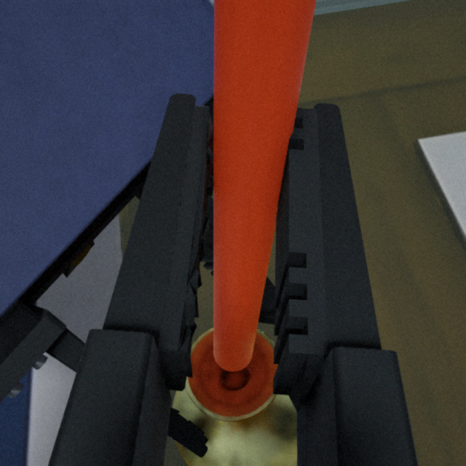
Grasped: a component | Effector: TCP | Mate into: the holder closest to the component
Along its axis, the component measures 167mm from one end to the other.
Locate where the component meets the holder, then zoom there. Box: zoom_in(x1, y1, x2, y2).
zoom_in(140, 256, 350, 466)
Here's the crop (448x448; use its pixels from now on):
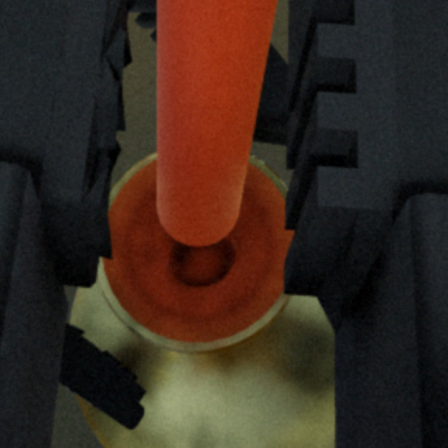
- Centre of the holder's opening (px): [197, 240]
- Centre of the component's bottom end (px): [197, 207]
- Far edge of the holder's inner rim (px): [179, 153]
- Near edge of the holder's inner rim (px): [218, 336]
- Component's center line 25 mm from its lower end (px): [204, 136]
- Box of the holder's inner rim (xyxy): [105, 151, 291, 338]
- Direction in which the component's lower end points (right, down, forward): [-0.03, 0.55, 0.83]
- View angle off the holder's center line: 17°
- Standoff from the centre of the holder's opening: 26.9 mm
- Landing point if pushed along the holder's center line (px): [208, 261]
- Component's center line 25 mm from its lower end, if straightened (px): [184, 141]
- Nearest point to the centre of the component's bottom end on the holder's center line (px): [185, 184]

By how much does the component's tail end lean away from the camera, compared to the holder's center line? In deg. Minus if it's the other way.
0

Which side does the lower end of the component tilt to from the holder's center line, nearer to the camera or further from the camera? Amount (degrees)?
0°

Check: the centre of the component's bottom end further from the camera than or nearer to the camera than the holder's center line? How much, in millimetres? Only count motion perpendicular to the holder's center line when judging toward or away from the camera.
3.7 mm nearer
